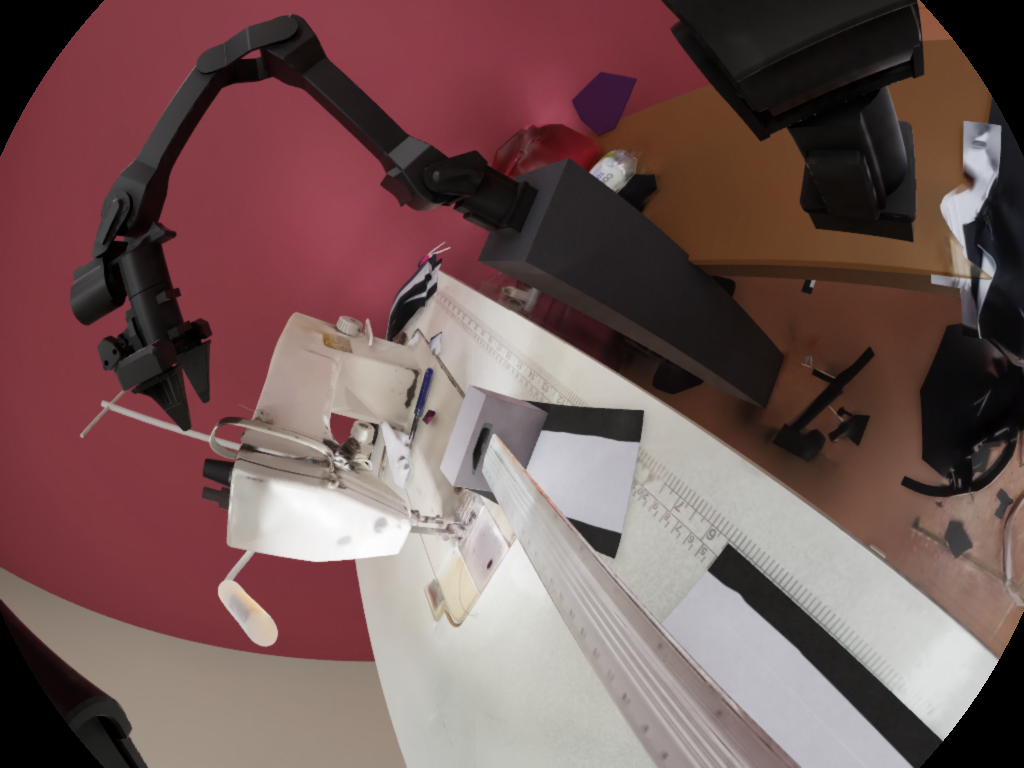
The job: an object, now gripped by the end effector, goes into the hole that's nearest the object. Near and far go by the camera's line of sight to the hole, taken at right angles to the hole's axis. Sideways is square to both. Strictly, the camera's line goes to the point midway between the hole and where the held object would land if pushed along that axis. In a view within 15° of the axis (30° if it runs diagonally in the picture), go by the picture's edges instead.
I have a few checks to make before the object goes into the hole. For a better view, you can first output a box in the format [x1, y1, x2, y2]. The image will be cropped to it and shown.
[430, 380, 580, 530]
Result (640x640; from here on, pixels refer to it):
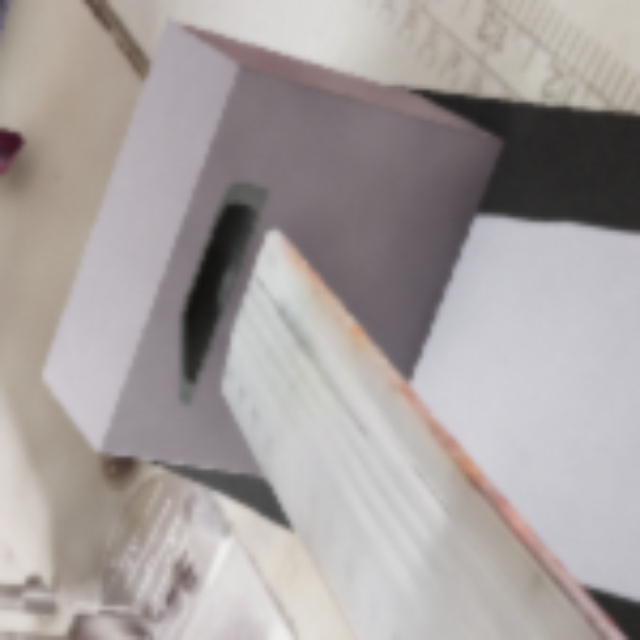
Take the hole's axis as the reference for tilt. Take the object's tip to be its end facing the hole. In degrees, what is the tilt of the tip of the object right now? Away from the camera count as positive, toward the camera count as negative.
+14°
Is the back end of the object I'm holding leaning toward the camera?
Yes.
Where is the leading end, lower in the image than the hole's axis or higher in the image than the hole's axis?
higher
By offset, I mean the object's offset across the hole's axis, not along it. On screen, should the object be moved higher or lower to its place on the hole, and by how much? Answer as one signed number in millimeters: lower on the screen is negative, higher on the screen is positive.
-2.4 mm
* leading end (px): x=246, y=309
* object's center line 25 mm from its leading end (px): x=278, y=359
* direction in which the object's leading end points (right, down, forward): [-0.25, -0.14, 0.96]
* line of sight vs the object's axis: 21°
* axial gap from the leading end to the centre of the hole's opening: 12.1 mm
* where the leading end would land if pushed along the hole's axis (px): x=216, y=282
